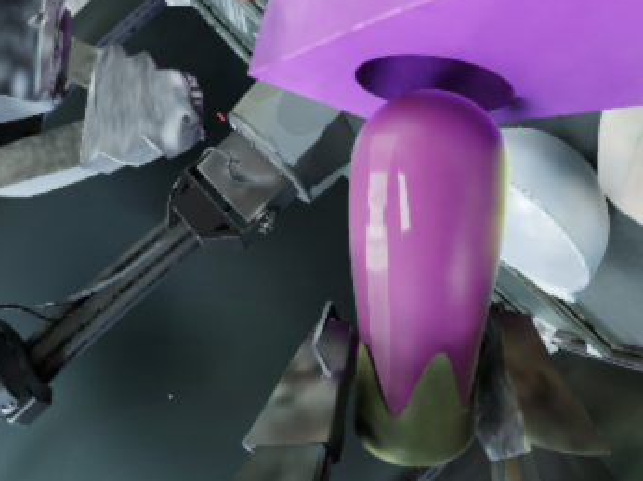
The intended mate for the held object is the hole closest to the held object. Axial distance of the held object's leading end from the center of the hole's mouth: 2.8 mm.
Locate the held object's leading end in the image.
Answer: x=434, y=93
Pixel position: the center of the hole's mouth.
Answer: x=434, y=88
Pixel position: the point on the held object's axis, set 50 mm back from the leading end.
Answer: x=420, y=344
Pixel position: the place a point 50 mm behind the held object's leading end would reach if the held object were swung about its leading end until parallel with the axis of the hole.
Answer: x=402, y=342
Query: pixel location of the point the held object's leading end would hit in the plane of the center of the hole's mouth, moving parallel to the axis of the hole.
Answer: x=436, y=81
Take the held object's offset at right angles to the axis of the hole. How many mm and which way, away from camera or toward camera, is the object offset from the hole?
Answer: 4.4 mm toward the camera.
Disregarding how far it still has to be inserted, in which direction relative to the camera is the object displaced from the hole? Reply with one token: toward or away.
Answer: toward
